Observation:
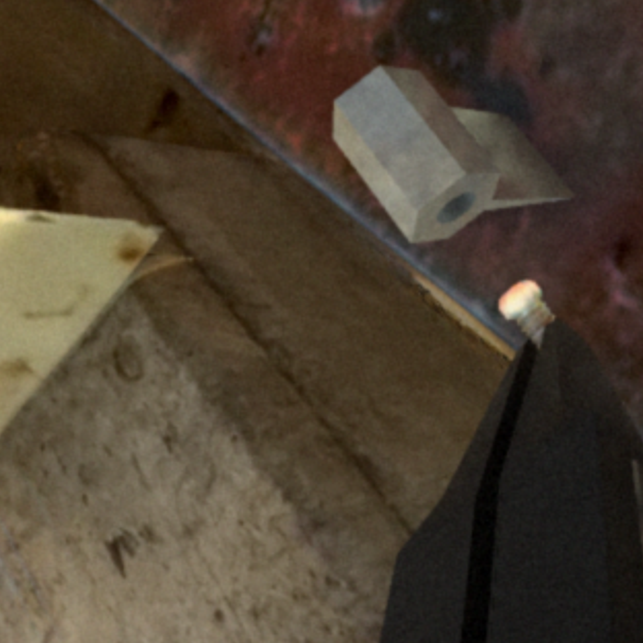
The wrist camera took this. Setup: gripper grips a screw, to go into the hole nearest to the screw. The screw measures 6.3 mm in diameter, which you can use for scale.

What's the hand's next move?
Swing the screw's back end 7° toward the camera, pivoting on its leading end. Shift the screw 0.9 mm right and 2.8 mm away from the camera. Then push it straight in.
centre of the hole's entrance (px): (456, 208)
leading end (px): (512, 289)
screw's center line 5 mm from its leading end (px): (533, 316)
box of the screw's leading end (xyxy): [494, 275, 529, 303]
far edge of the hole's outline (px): (462, 215)
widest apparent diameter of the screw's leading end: 44 px
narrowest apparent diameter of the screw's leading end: 8 px
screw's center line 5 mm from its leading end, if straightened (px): (532, 316)
